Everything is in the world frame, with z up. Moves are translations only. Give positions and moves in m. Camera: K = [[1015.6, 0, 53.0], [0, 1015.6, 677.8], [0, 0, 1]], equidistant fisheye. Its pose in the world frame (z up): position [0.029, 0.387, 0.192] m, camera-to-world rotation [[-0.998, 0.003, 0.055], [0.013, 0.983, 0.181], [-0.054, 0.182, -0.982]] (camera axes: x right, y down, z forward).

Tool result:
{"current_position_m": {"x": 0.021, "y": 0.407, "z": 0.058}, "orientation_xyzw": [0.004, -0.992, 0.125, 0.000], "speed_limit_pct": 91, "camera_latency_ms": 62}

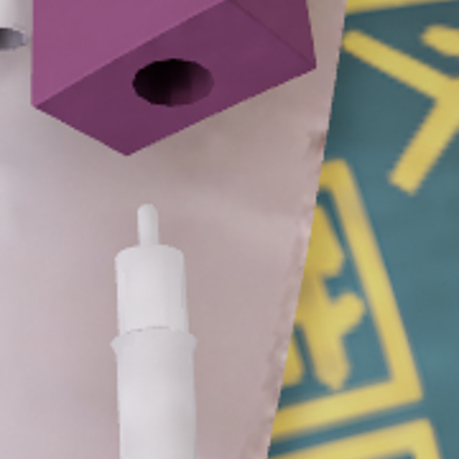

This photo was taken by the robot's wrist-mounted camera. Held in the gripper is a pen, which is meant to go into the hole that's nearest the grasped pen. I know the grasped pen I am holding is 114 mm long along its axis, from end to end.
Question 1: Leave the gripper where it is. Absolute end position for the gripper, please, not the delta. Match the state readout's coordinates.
{"x": 0.021, "y": 0.407, "z": 0.058}
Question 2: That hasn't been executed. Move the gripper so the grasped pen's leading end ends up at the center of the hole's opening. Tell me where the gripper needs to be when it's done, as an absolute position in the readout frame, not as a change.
{"x": 0.016, "y": 0.384, "z": 0.049}
